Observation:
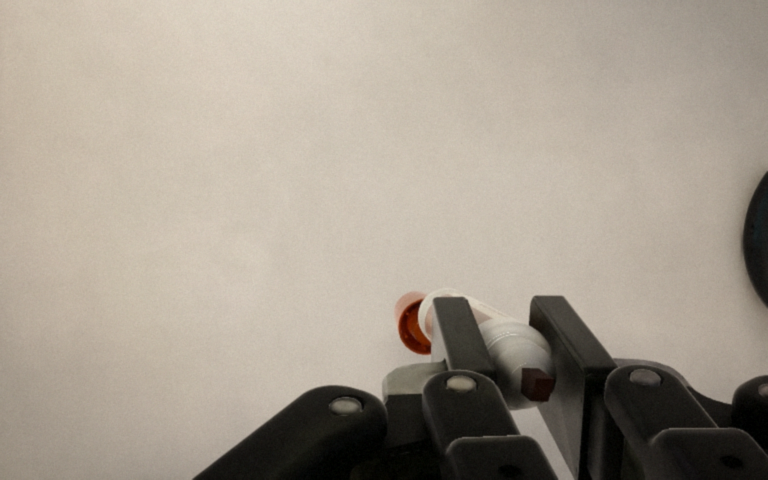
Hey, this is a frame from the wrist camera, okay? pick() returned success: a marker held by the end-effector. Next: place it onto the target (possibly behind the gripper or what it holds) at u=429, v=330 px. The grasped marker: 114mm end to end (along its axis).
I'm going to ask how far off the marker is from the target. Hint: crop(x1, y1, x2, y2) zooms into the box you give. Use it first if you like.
crop(410, 270, 510, 370)
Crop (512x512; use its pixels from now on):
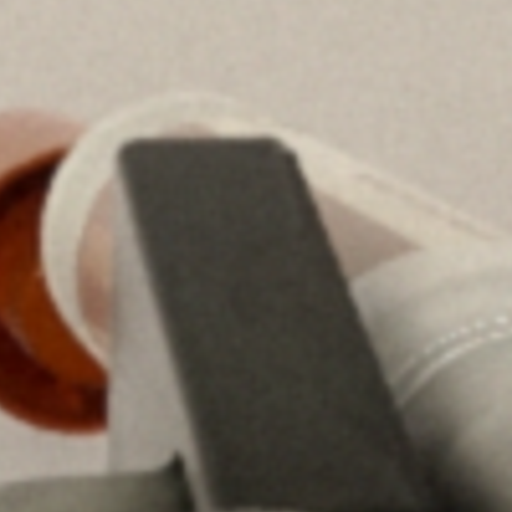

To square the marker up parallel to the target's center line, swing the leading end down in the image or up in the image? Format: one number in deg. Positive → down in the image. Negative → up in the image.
-5.3

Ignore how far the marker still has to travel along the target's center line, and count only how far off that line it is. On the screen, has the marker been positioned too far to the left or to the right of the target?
It has been positioned too far to the right.

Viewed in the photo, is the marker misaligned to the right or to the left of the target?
Right

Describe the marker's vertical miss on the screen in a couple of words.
Too far up

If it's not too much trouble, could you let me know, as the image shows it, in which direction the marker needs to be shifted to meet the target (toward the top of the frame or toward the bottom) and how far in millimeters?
Toward the bottom of the frame, 5 mm

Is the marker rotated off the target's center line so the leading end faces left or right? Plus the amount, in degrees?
3.2 degrees right

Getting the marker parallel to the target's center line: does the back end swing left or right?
right

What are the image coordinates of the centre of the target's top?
(102, 308)

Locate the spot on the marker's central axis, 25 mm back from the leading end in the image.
(251, 288)

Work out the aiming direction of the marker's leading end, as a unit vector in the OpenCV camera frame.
[-0.06, -0.01, 1.00]

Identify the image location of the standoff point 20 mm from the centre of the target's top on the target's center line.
(165, 387)

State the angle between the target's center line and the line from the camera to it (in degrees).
16.1

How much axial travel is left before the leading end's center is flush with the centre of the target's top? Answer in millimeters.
2 mm

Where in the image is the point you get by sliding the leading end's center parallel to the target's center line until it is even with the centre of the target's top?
(179, 231)
